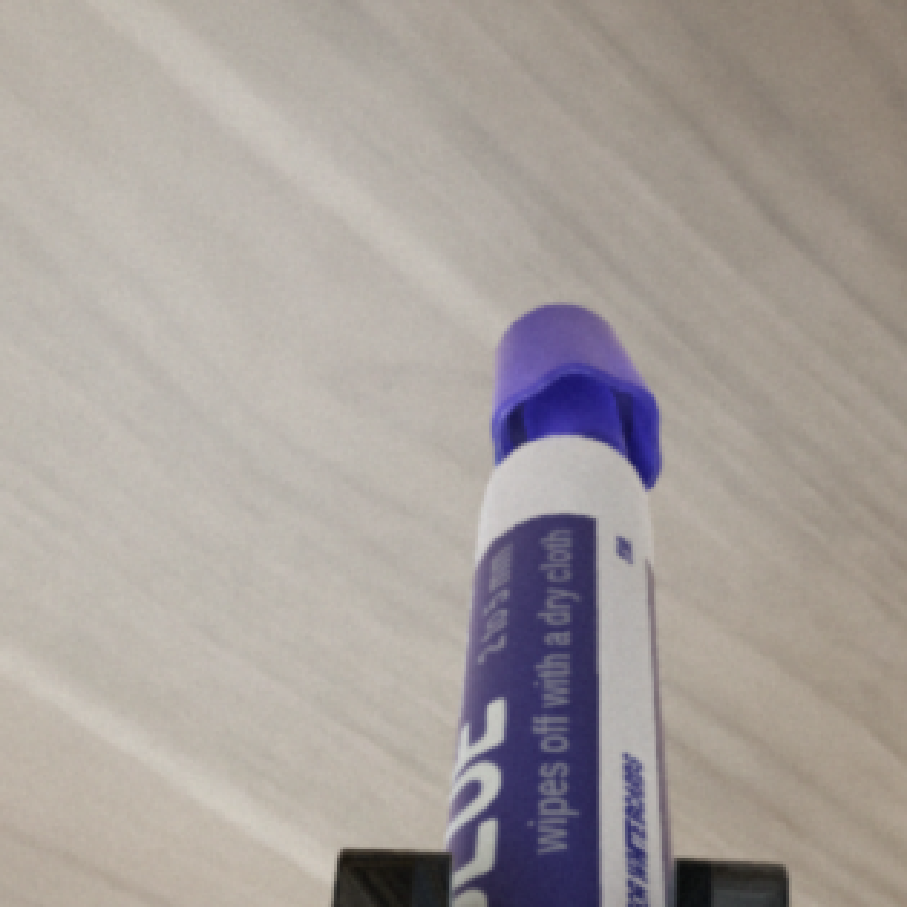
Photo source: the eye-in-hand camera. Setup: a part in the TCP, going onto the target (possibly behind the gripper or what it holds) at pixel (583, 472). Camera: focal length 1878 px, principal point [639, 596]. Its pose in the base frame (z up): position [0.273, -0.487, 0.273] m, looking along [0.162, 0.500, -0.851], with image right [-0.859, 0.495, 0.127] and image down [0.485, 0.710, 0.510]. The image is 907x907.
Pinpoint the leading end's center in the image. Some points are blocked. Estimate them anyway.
[565, 508]

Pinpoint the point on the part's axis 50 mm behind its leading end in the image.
[560, 798]

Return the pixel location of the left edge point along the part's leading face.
[485, 521]

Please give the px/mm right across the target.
9.4

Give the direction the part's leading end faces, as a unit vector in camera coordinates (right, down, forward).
[-0.02, -0.51, 0.86]

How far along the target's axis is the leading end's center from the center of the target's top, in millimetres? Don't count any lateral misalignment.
7.4 mm

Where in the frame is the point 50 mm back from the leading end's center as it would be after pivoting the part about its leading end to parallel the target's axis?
[624, 800]

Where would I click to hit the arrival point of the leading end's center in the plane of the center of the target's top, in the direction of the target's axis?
[559, 475]

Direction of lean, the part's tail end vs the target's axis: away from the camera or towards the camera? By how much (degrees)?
towards, 2 degrees

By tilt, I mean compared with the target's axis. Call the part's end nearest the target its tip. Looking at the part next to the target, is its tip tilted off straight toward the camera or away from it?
Its tip is tilted off away from the camera.

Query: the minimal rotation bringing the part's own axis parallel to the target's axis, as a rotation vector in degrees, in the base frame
[-3, -5, 0]

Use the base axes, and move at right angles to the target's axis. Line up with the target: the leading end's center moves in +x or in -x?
-x

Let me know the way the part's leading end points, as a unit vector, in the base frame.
[-0.08, 0.06, -0.99]
